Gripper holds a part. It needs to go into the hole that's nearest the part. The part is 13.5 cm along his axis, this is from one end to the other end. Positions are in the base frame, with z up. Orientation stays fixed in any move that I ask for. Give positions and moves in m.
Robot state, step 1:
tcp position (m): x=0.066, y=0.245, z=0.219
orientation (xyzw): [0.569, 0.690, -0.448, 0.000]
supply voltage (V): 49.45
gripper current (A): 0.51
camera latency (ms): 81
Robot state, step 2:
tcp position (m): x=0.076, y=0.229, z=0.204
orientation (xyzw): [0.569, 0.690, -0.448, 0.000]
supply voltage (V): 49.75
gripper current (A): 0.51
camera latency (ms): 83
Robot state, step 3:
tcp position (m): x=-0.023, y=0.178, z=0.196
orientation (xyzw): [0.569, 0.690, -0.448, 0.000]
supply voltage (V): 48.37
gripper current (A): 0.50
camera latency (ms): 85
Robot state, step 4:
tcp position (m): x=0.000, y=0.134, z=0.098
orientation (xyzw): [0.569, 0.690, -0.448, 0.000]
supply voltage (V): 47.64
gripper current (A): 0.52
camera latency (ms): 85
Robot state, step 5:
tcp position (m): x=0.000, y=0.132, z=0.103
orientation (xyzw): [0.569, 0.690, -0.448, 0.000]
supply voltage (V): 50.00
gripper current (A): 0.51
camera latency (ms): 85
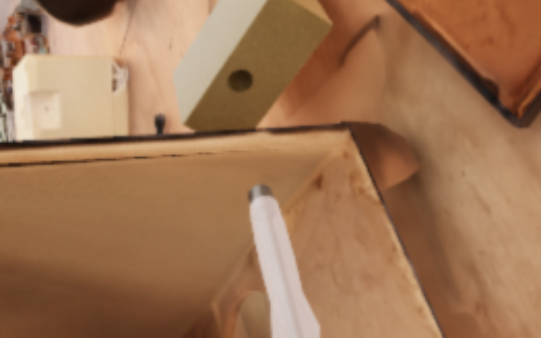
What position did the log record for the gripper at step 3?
x=-0.023, y=0.178, z=0.196
